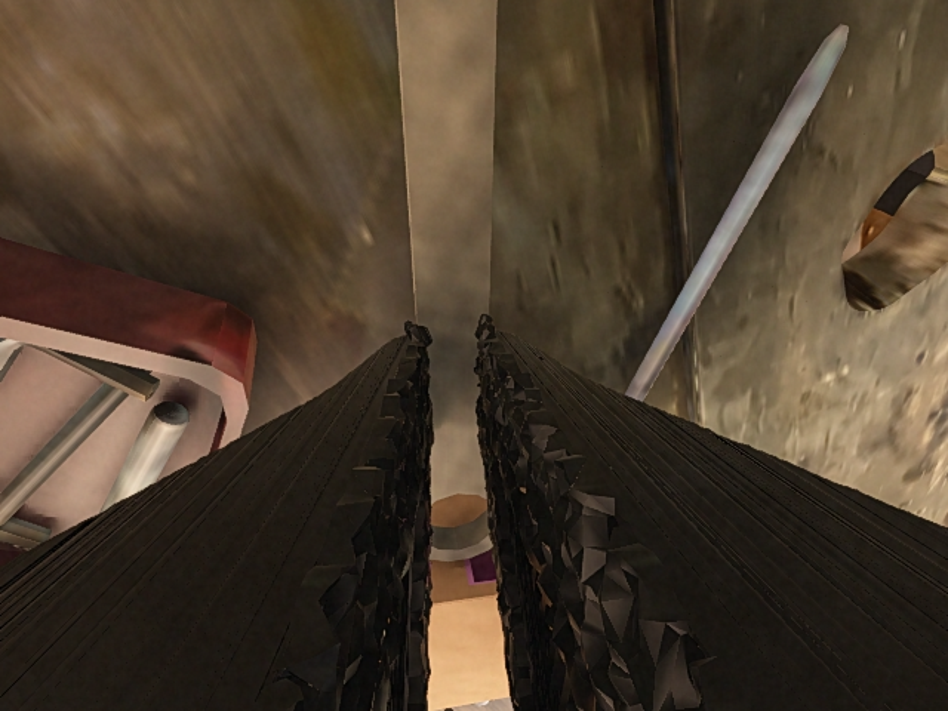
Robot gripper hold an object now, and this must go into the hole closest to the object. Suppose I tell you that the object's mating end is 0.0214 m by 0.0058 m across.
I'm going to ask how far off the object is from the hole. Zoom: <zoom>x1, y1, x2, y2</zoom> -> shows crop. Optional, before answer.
<zoom>240, 200, 740, 700</zoom>
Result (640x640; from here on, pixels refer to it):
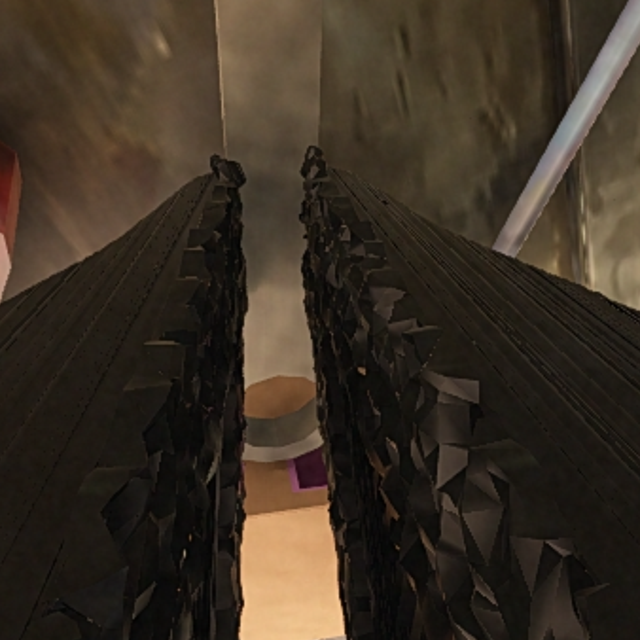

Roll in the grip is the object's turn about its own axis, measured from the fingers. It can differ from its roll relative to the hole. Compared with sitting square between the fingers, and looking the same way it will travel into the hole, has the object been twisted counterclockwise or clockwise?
counterclockwise

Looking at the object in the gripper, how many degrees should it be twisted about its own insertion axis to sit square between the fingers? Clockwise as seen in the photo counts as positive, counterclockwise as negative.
6°

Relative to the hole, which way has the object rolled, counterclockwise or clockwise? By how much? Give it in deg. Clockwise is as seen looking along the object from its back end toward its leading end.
Clockwise, 1°

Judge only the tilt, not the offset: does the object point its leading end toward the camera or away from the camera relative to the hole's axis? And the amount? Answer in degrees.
Toward, 3°

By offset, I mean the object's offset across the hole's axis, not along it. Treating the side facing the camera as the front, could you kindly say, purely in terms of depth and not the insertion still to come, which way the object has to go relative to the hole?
Toward the back

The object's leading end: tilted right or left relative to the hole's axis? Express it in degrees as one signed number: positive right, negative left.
4

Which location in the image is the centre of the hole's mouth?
(365, 457)

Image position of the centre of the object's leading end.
(276, 445)

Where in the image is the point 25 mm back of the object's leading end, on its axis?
(274, 327)

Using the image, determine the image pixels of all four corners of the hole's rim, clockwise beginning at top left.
(290, 445), (425, 428), (442, 469), (299, 489)

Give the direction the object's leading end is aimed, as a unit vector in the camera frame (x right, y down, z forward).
[-0.01, 0.85, 0.52]

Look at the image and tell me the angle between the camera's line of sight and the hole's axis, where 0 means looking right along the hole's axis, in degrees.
35°

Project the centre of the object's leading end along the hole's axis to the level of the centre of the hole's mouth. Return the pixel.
(275, 455)

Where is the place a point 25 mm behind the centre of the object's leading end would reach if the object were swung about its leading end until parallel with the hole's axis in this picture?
(285, 336)

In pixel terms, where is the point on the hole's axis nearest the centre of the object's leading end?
(367, 447)

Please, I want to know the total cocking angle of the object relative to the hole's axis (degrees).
5°
